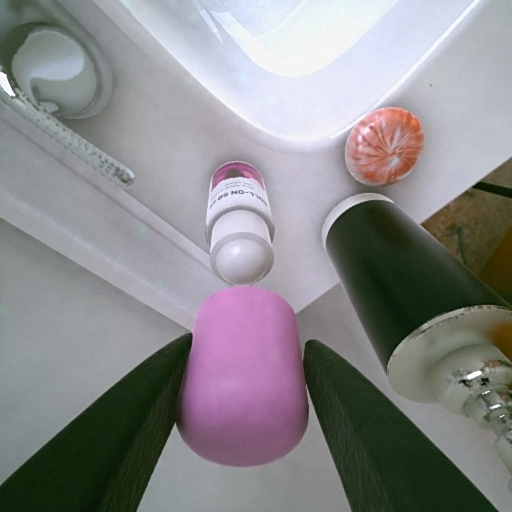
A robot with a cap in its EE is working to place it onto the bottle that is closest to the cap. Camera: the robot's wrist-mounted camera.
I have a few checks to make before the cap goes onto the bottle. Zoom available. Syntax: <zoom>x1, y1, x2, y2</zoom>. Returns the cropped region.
<zoom>150, 260, 340, 450</zoom>
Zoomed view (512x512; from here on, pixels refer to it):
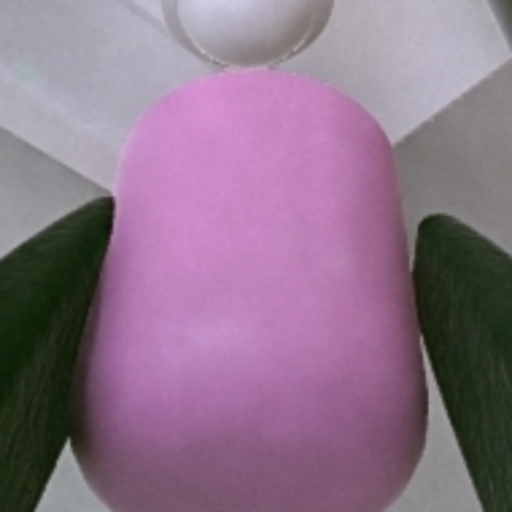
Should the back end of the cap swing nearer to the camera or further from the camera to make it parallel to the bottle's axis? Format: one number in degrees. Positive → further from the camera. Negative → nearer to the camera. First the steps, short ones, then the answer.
If it were straight, the cap would be seen about 46° from end-on
It's seen about 45° from end-on
Its back end leans 46 - 45 = 1° nearer to the camera, so its leading end points further from the camera
So: 1
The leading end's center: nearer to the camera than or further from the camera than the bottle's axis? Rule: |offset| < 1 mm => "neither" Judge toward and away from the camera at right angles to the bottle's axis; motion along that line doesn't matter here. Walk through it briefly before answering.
Leading end at [258, 178], bottle at [250, 38]
Gap along the axis ≈ 30.9 mm
Pushed straight on, it lands at [249, 40]
Its miss has a component of 2.1 px further from the camera
Scale that way ≈ 4.91 px/mm
Offset = 2.1 / 4.91 = 0.4 mm
So: neither
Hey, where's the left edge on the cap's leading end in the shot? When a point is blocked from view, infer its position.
[121, 181]
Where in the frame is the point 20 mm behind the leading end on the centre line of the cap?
[253, 305]
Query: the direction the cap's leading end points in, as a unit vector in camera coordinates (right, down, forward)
[0.00, -0.53, 0.85]
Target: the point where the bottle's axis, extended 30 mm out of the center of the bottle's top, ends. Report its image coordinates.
[259, 171]
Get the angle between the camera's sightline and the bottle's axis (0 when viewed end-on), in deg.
36
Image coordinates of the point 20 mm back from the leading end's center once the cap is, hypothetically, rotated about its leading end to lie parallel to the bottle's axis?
[266, 306]
